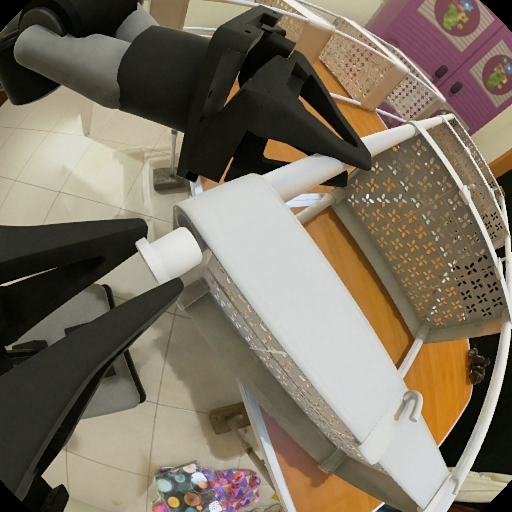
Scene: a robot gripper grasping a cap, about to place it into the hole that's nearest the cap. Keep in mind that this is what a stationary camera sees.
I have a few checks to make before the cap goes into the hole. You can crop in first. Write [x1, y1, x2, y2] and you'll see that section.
[110, 150, 250, 290]
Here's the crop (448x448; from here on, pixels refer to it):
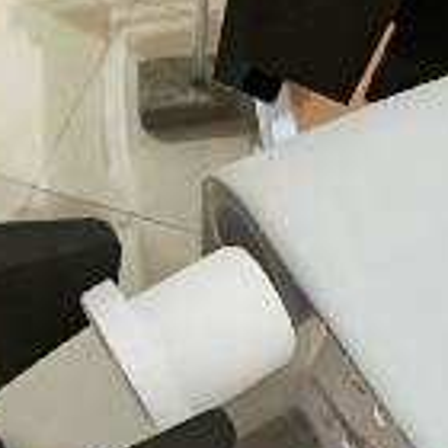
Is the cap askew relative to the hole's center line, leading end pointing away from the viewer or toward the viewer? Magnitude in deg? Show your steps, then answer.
If it were straight, the cap would be seen about 76° from end-on
It's seen about 77° from end-on
Its back end leans 77 - 76 = 1° away from the viewer, so its leading end points toward the viewer
Answer: 1° toward
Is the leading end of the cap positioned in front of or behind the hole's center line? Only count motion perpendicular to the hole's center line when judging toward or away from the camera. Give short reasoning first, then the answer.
Leading end at [263, 299], hole at [247, 260]
Gap along the axis ≈ 2.6 mm
Pushed straight in, it lands at [284, 287]
Its miss has a component of 19.3 px toward the viewer
Scale that way ≈ 2.5 px/mm
Offset = 19.3 / 2.5 = 7.7 mm
Answer: in front
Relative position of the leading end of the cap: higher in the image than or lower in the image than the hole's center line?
lower
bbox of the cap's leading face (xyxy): [229, 242, 299, 355]
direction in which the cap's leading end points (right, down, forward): [0.75, -0.50, 0.42]
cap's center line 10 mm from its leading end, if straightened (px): [177, 351]
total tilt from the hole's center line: 1°
